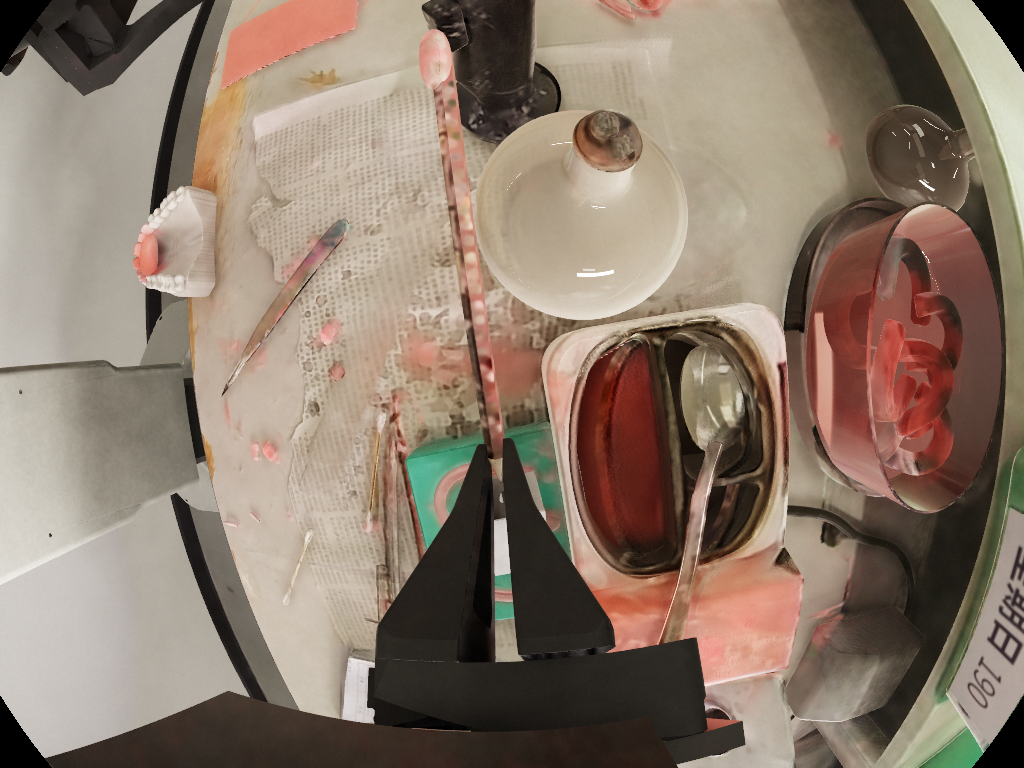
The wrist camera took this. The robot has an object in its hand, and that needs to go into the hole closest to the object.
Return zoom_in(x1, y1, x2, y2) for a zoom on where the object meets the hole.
zoom_in(450, 410, 570, 530)
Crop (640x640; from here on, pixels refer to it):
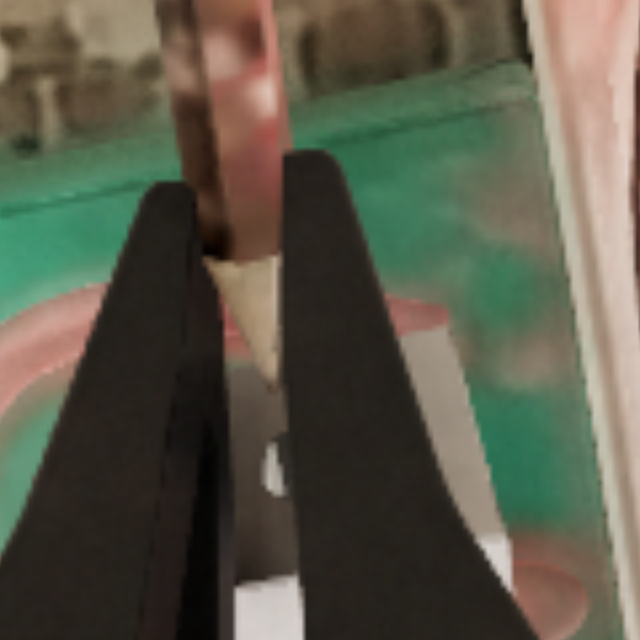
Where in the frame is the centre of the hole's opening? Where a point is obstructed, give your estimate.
[324, 462]
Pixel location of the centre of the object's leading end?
[275, 390]
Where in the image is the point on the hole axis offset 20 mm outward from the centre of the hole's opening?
[284, 262]
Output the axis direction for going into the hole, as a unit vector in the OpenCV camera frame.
[0.12, 0.82, 0.55]
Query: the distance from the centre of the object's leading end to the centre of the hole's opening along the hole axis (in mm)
8.3
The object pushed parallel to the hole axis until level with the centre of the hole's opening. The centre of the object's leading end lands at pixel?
[291, 468]
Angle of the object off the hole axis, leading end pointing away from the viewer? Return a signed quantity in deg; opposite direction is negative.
-16.1
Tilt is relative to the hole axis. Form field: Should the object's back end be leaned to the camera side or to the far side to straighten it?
The back end should be leaned 16.1° to the camera side.
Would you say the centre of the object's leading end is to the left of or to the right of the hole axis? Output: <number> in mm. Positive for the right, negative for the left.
-2.3
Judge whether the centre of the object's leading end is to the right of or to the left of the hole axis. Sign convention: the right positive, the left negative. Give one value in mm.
-2.3
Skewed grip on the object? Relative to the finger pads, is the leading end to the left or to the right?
right
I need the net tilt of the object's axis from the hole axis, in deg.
16.2
